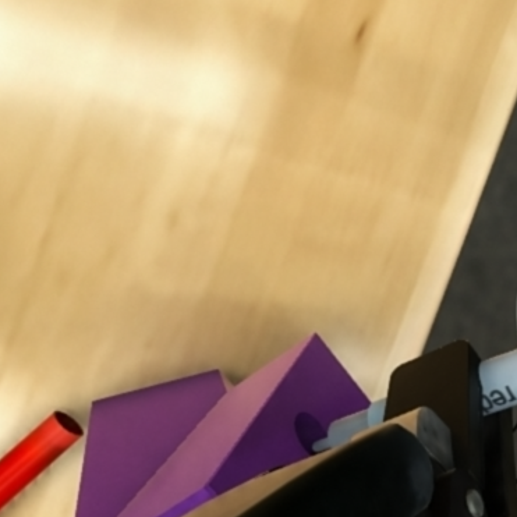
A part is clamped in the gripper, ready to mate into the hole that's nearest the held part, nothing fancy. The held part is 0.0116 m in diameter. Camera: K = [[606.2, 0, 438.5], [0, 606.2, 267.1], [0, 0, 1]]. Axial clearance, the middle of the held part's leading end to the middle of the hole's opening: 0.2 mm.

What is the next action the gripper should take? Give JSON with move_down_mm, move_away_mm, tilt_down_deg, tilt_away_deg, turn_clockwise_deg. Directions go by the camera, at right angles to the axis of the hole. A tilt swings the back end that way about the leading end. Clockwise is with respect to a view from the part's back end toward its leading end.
{"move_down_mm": -2.9, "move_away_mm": 2.9, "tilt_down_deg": -10, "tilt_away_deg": 11, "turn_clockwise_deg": 0}
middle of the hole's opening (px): (312, 435)
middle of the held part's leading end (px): (313, 447)
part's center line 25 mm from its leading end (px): (390, 421)
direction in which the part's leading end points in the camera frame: [-0.83, 0.38, 0.40]
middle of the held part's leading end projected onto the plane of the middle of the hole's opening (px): (313, 448)
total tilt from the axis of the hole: 15°
